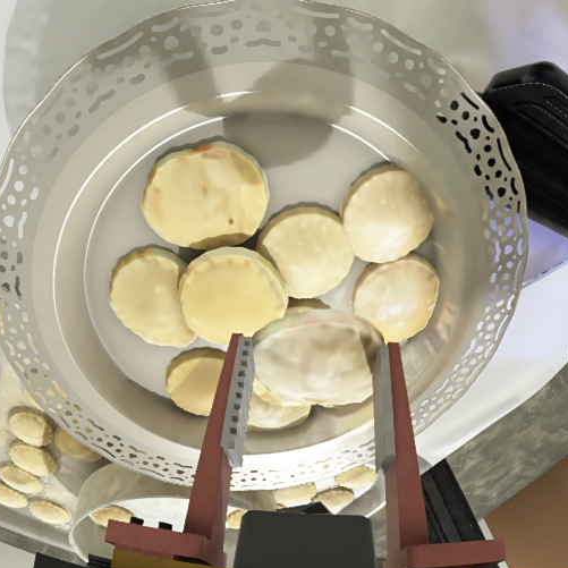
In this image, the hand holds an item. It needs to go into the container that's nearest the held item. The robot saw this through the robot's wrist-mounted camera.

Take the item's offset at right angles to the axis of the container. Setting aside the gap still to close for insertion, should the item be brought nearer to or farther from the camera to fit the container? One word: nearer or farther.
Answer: farther
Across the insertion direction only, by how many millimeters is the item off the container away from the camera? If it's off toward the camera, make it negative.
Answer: -11.6 mm
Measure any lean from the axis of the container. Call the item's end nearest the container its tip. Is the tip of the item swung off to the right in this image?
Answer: Yes.
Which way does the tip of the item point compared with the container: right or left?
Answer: Right
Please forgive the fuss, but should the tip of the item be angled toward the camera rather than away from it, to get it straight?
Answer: No
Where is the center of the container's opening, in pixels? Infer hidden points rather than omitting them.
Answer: (265, 318)
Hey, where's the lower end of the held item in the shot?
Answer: (321, 362)
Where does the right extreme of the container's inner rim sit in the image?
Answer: (463, 272)
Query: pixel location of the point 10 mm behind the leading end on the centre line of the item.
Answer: (321, 384)
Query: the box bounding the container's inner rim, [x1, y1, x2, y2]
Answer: [53, 91, 462, 451]
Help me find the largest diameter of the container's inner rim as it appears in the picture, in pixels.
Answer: 411 px
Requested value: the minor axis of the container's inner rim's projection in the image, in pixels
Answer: 356 px
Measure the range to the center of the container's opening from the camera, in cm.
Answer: 20.4 cm
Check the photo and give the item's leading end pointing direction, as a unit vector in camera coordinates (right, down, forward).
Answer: [0.00, -0.75, 0.66]
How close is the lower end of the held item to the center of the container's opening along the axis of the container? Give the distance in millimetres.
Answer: 53.5 mm
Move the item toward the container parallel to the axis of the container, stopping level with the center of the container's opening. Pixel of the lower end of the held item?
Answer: (298, 289)
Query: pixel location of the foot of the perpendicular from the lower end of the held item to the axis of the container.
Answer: (279, 395)
